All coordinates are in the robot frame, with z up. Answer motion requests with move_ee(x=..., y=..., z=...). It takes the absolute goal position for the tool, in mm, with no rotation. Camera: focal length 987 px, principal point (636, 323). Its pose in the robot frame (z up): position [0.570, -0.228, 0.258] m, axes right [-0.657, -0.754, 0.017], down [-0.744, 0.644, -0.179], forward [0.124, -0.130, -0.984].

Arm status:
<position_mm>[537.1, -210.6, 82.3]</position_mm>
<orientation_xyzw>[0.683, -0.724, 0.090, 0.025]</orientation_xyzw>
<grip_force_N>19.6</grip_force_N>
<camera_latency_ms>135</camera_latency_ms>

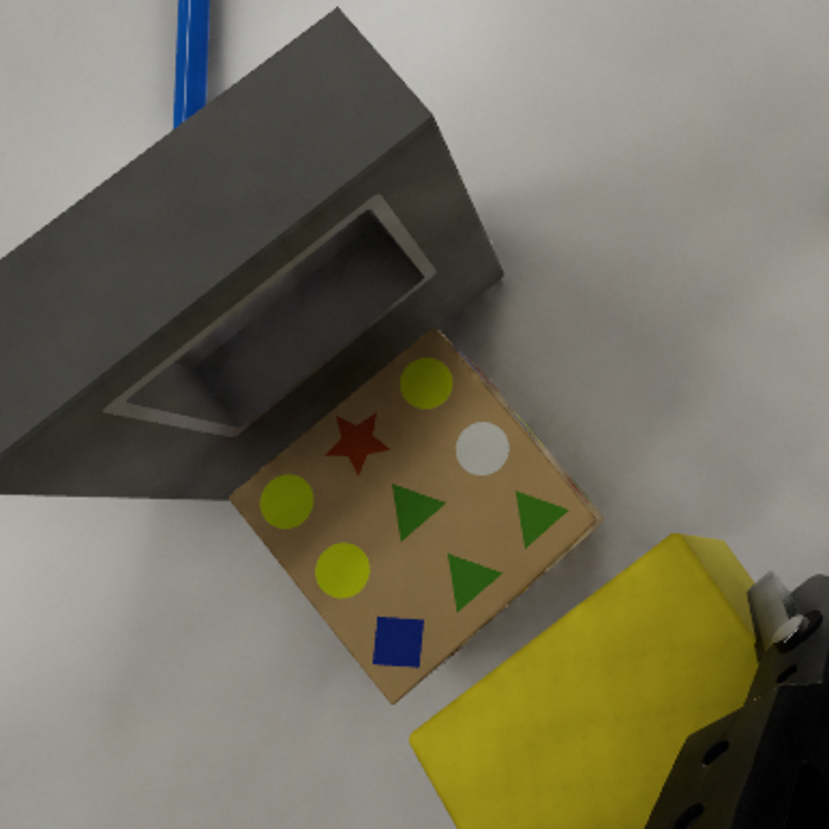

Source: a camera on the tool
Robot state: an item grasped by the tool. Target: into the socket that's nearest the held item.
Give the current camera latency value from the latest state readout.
135 ms
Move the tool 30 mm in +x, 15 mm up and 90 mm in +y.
move_ee(x=567.1, y=-120.6, z=97.3)
